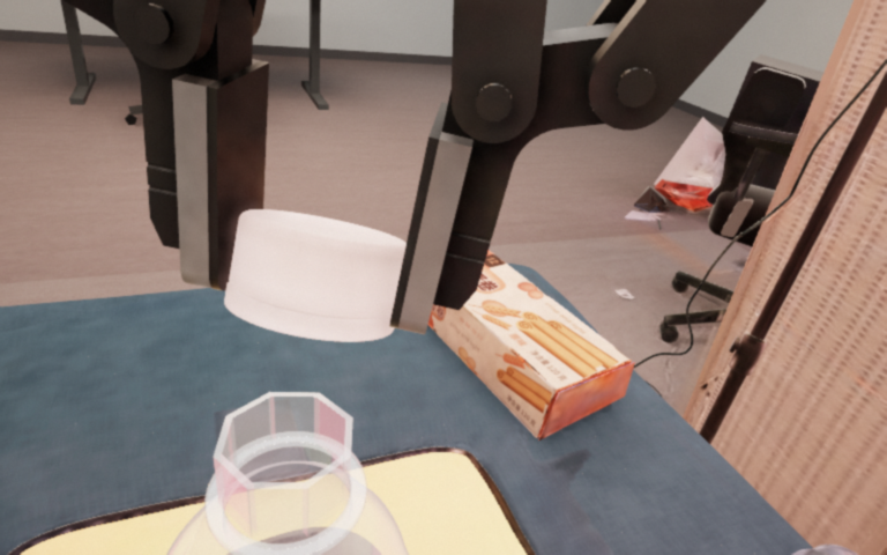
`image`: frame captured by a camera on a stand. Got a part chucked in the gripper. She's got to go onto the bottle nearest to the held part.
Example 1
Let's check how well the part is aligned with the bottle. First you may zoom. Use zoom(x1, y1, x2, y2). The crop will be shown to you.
zoom(100, 150, 500, 550)
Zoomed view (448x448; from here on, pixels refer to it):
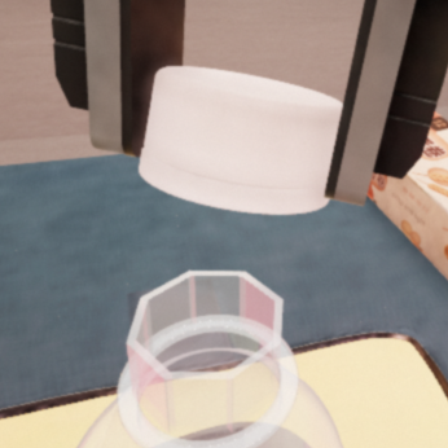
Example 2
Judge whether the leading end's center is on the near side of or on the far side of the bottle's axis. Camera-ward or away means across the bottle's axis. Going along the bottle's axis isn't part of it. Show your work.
Leading end at [237, 182], bottle at [208, 319]
Gap along the axis ≈ 20.7 mm
Pushed straight on, it lands at [236, 273]
Its miss has a component of 43.9 px to the far side
Scale that way ≈ 3.97 px/mm
Offset = 43.9 / 3.97 = 11.1 mm
=> Far side
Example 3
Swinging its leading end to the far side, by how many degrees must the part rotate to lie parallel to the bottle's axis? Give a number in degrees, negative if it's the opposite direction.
19
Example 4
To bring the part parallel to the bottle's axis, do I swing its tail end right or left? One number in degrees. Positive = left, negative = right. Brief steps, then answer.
Leading end at [237, 182]
10 mm back along its center line: [248, 125]
If it were straight, that would be at [237, 131]
The difference has a component of 10.9 px right
At about 6.16 px/mm, that's 10.9 / 6.16 = 1.8 mm
Its tail end leans asin(1.8 / 10) = 10° that way, so its leading end points left
=> 10
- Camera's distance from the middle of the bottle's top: 11.8 cm
